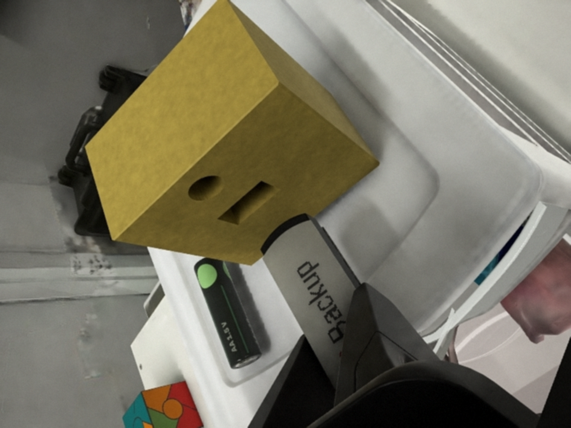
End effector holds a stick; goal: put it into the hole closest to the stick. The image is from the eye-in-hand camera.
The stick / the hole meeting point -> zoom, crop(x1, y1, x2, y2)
crop(100, 70, 360, 330)
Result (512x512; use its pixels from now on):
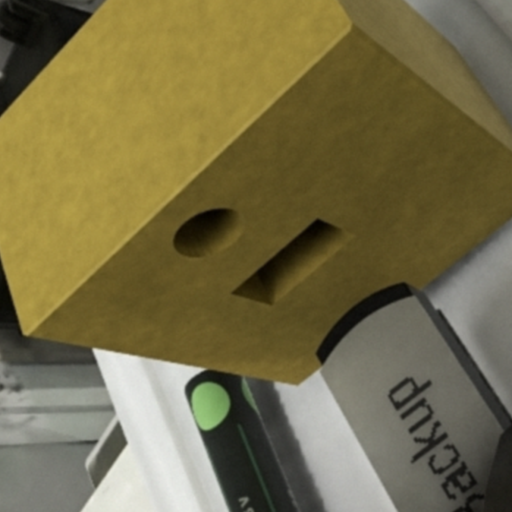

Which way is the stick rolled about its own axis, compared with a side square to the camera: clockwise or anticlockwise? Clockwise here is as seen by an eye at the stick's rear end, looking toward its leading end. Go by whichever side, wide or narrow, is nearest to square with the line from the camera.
anticlockwise

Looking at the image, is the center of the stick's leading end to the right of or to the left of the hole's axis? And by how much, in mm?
6.5 mm right

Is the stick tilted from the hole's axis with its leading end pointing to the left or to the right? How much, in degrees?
3 deg left

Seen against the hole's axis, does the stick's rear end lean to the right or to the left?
right

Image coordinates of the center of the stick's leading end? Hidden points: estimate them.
[364, 312]

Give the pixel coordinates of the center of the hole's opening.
[293, 264]

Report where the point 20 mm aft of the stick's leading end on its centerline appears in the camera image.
[428, 416]

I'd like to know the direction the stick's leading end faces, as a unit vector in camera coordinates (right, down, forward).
[-0.47, -0.75, 0.47]

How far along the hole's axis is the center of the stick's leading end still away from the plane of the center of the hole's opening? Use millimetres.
13.7 mm

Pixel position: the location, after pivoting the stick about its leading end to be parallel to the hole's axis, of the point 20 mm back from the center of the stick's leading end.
[421, 420]

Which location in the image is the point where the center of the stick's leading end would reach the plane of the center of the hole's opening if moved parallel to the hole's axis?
[329, 245]

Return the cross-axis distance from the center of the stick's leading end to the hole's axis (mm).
6.6

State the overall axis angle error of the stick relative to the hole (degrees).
3
